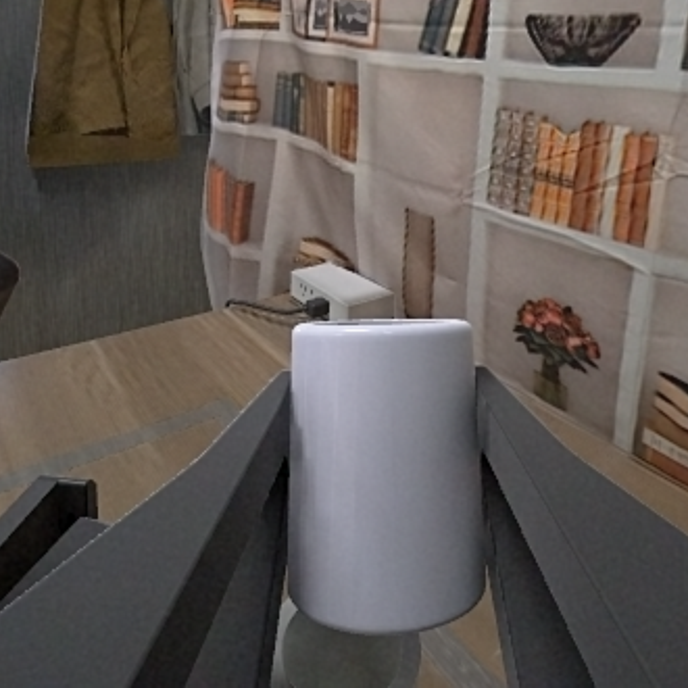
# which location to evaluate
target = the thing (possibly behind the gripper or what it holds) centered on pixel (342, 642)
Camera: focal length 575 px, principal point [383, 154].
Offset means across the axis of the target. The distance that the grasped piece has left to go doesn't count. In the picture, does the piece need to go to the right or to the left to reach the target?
It needs to go to the left.
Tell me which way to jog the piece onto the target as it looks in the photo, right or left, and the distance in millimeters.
Left, 6.9 millimeters
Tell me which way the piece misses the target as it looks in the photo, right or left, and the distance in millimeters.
Right, 6.9 millimeters
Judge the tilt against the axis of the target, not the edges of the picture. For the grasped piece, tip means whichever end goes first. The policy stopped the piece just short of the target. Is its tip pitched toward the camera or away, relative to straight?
Its tip is pitched toward the camera.
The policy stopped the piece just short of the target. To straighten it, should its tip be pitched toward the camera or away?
Its tip should be pitched away from the camera.
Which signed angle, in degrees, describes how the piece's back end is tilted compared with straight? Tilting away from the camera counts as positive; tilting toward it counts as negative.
+23°
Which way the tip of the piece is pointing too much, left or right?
It points too much to the right.
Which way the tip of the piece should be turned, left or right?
It should be turned to the left.
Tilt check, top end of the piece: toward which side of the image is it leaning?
Left
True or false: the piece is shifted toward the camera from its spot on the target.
False
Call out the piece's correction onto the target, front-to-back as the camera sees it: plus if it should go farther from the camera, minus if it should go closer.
-3.0 mm
